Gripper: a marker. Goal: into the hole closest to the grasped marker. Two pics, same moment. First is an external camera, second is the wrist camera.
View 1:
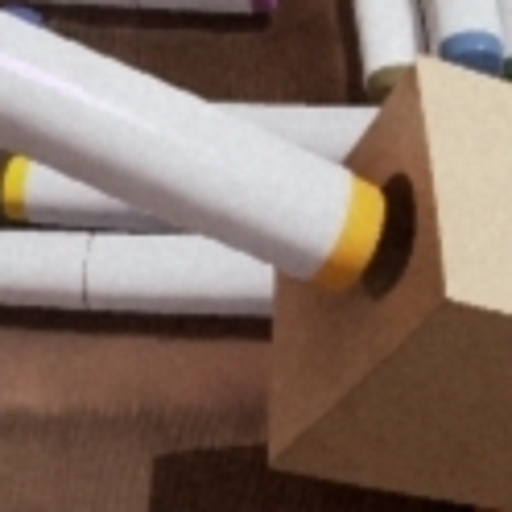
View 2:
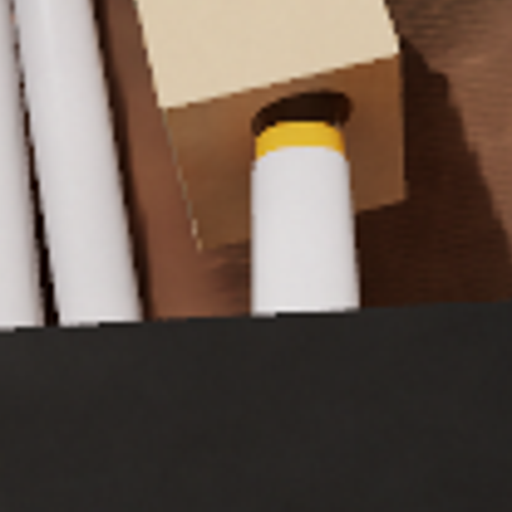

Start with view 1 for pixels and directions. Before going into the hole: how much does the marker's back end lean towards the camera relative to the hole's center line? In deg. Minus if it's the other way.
-7
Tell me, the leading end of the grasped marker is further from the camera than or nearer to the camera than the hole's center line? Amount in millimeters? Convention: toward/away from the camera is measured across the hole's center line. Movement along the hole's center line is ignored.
3.5 mm further
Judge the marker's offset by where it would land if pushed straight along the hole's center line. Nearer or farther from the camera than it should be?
farther
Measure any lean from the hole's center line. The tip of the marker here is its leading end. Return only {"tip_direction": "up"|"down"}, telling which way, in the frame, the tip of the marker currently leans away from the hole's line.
{"tip_direction": "down"}
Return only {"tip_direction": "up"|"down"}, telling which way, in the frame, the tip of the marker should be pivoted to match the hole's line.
{"tip_direction": "up"}
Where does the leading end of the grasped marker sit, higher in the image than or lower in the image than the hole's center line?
lower
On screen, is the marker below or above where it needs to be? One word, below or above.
below
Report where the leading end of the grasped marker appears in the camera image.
[361, 241]
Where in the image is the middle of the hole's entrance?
[387, 236]
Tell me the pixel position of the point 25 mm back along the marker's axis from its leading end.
[194, 165]
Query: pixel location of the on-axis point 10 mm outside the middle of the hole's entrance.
[320, 218]
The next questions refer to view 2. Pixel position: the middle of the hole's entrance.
[302, 118]
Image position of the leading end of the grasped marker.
[299, 140]
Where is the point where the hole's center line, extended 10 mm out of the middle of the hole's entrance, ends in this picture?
[316, 168]
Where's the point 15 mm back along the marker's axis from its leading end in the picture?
[302, 219]
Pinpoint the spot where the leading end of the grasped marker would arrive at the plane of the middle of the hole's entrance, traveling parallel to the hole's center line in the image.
[297, 131]
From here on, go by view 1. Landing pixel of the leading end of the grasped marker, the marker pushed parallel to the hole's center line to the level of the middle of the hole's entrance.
[373, 244]
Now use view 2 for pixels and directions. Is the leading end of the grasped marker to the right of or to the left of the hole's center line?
left
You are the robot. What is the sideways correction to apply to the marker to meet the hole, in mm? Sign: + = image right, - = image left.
+1.4 mm
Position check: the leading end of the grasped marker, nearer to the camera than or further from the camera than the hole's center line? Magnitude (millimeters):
3.6 mm further
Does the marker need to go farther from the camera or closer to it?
Closer to the camera, by 3.6 mm.
